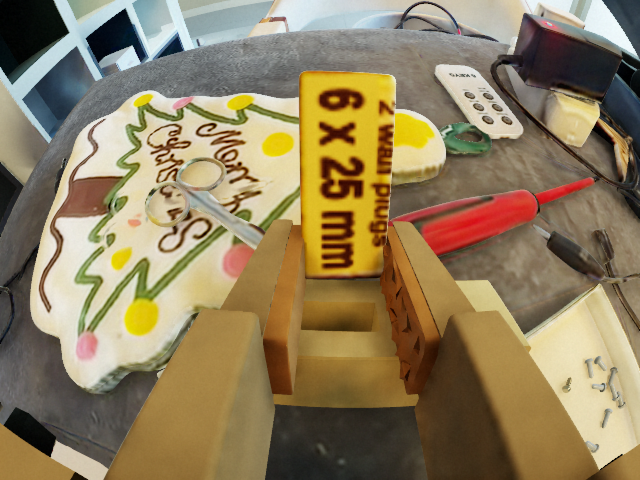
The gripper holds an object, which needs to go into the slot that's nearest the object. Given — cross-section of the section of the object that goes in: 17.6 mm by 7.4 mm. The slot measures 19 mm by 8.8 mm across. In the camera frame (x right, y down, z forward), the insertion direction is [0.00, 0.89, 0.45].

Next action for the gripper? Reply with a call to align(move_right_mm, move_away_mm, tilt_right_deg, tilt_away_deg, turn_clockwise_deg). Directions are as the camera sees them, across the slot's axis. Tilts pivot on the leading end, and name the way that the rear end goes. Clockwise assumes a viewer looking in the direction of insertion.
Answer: align(-1.9, -11.3, -1, -1, 5)
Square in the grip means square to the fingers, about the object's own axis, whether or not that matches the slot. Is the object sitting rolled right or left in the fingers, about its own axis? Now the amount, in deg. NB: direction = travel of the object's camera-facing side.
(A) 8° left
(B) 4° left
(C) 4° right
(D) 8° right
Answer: C
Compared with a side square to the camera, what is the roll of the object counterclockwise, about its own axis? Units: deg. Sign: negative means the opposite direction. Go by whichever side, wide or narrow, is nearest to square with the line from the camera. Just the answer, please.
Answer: 7
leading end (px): (340, 271)
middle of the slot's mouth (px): (329, 315)
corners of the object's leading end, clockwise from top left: (301, 264), (376, 263), (382, 280), (300, 281)
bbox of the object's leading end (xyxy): [300, 263, 382, 281]
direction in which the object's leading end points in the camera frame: [-0.01, 0.90, 0.43]
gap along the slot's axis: 3 mm
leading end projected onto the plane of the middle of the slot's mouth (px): (340, 283)
